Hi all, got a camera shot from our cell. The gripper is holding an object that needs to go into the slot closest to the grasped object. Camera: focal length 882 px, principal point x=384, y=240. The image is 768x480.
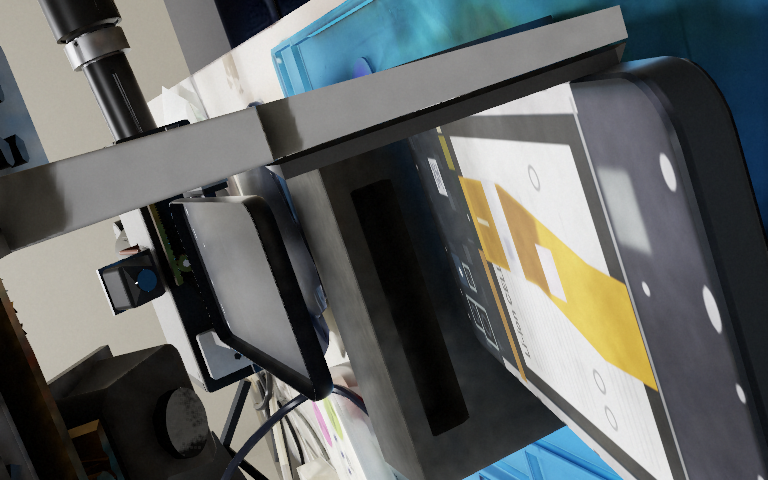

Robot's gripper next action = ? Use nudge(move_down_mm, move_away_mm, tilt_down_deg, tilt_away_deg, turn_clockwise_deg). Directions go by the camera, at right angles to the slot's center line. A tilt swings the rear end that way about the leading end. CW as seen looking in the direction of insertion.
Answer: nudge(28.0, -1.1, -7, 11, 1)
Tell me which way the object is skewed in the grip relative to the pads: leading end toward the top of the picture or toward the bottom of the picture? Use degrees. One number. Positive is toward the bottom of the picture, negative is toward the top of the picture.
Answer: 0
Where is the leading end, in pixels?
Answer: x=446, y=218
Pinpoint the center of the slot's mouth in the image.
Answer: x=412, y=309
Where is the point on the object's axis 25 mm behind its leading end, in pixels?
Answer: x=467, y=229
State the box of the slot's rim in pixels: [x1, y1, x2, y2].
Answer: [349, 176, 470, 437]
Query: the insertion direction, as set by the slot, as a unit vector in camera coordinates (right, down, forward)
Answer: [-0.36, -0.04, 0.93]
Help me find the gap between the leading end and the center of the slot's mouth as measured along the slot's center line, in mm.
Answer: 11.2 mm
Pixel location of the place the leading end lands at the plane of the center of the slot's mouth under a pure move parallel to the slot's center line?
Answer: x=430, y=218
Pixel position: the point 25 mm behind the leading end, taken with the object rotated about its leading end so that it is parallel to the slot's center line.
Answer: x=486, y=220
